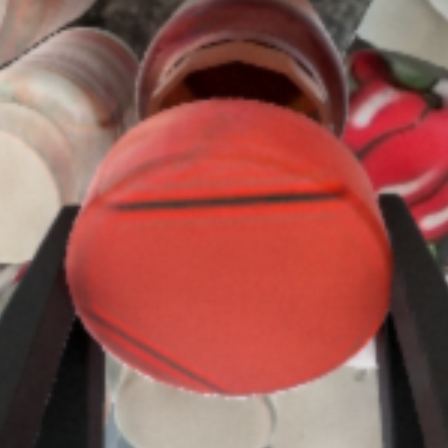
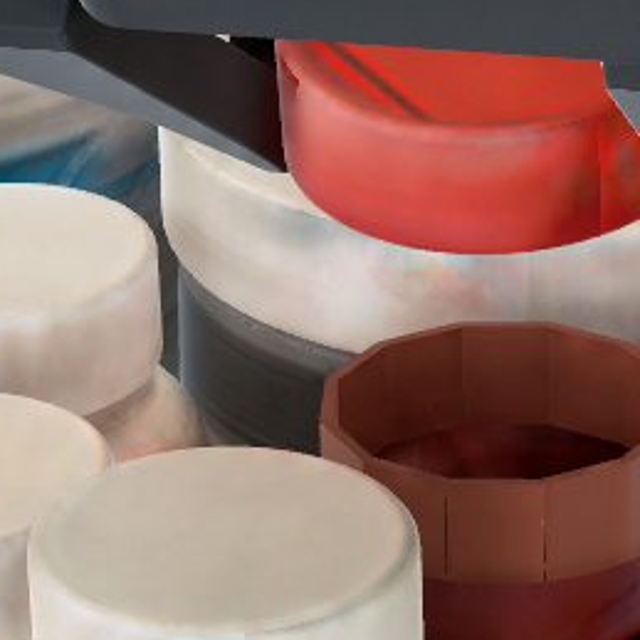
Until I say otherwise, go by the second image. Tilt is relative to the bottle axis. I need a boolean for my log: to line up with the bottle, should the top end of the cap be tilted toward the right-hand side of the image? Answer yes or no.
yes

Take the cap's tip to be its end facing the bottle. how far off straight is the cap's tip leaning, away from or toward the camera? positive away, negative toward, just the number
+7.6°

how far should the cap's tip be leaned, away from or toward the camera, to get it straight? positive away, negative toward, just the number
-7.6°

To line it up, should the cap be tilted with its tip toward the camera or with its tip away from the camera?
Tilt it 7.6° with its tip toward the camera.
